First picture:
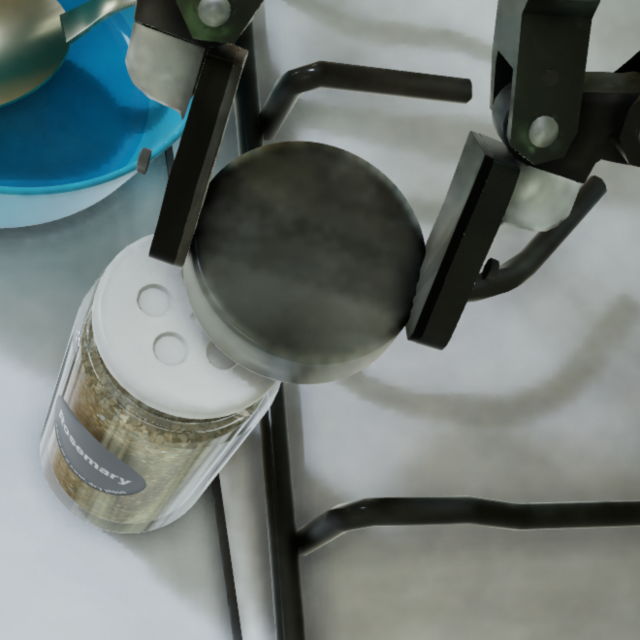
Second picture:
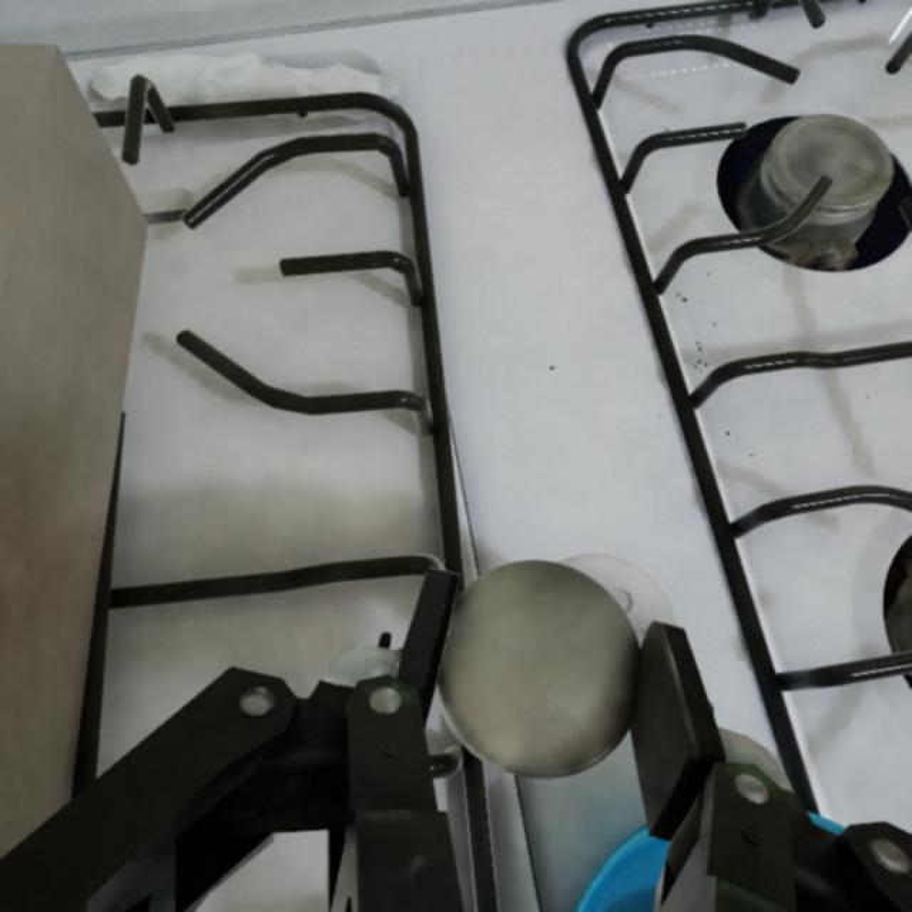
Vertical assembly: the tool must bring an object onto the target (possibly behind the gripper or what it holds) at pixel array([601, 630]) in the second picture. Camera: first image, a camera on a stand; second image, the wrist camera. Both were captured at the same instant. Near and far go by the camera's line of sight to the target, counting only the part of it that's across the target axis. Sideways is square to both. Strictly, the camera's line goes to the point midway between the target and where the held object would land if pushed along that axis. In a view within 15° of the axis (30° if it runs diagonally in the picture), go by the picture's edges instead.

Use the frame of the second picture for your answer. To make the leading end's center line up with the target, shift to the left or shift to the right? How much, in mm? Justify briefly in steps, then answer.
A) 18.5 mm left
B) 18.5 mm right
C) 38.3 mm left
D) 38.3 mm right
Leading end at [529, 668], target at [601, 630]
Gap along the axis ≈ 5.6 mm
Pushed straight on, it lands at [526, 669]
Its miss has a component of 76.5 px to the left
Scale that way ≈ 4.14 px/mm
Offset = 76.5 / 4.14 = 18.5 mm
Final answer: B
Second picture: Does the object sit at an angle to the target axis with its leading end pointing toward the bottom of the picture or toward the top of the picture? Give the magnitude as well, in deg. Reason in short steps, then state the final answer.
Leading end at [529, 668]
10 mm back along its center line: [537, 664]
If it were straight, that would be at [533, 666]
The difference has a component of 2.6 px toward the top of the picture
At about 4.82 px/mm, that's 2.6 / 4.82 = 0.5 mm
Its rear end leans asin(0.5 / 10) = 3° that way, so its leading end points toward the bottom of the picture
Final answer: 3° down
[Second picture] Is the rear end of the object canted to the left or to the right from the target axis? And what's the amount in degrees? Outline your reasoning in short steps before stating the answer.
Leading end at [529, 668]
10 mm back along its center line: [537, 664]
If it were straight, that would be at [533, 666]
The difference has a component of 4.2 px to the right
At about 4.6 px/mm, that's 4.2 / 4.6 = 0.9 mm
Its rear end leans asin(0.9 / 10) = 5° that way, so its leading end points to the left
Final answer: 5° right
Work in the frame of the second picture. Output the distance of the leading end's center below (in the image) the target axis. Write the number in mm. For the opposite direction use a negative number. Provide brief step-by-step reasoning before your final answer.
Leading end at [529, 668], target at [601, 630]
Gap along the axis ≈ 5.6 mm
Pushed straight on, it lands at [526, 669]
Its miss has a component of 39.2 px toward the bottom of the picture
Scale that way ≈ 4.31 px/mm
Offset = 39.2 / 4.31 = 9.1 mm
Final answer: 9.1
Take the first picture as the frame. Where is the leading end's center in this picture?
[298, 276]
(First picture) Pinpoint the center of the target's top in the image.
[197, 317]
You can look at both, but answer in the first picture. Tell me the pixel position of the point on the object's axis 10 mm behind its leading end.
[308, 256]
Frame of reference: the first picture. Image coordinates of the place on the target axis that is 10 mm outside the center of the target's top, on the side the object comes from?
[208, 296]
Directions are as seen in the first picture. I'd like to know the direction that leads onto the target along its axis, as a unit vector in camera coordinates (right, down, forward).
[-0.37, 0.30, 0.88]
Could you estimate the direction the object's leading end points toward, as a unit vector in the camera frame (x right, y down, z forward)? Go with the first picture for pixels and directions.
[-0.28, 0.26, 0.92]
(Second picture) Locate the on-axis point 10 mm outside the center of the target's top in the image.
[610, 626]
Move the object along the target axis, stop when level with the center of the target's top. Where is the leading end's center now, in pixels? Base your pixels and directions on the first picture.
[291, 288]
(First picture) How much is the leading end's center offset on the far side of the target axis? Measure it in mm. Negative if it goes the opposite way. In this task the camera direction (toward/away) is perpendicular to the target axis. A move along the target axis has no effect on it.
16.3
